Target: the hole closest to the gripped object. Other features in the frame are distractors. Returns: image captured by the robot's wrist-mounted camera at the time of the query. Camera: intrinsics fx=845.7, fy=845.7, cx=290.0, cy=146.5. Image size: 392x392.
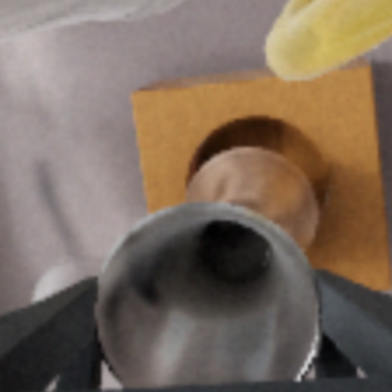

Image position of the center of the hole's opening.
(257, 187)

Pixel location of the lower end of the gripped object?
(250, 213)

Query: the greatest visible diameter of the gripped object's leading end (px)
134 px

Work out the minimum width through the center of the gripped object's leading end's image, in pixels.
130 px

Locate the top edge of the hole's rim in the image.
(257, 115)

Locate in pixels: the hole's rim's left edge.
(186, 186)

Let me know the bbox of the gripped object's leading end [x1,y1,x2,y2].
[184, 147, 317, 277]

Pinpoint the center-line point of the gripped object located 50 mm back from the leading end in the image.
(230, 260)

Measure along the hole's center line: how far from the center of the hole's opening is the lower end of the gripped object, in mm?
Hard to tell when looking along the axis: probably 0 to 14 mm. A side view would settle it.

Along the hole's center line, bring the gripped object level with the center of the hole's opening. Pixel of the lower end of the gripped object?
(253, 204)

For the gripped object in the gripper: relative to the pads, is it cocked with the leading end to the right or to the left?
Right

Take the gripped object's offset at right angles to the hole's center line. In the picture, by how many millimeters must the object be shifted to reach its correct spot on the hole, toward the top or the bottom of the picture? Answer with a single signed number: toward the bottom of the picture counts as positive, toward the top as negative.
-5.5 mm

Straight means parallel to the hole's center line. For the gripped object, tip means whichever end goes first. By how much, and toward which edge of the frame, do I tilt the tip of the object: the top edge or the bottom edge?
2° toward the top edge

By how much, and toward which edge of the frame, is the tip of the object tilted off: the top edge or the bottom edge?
2° toward the bottom edge
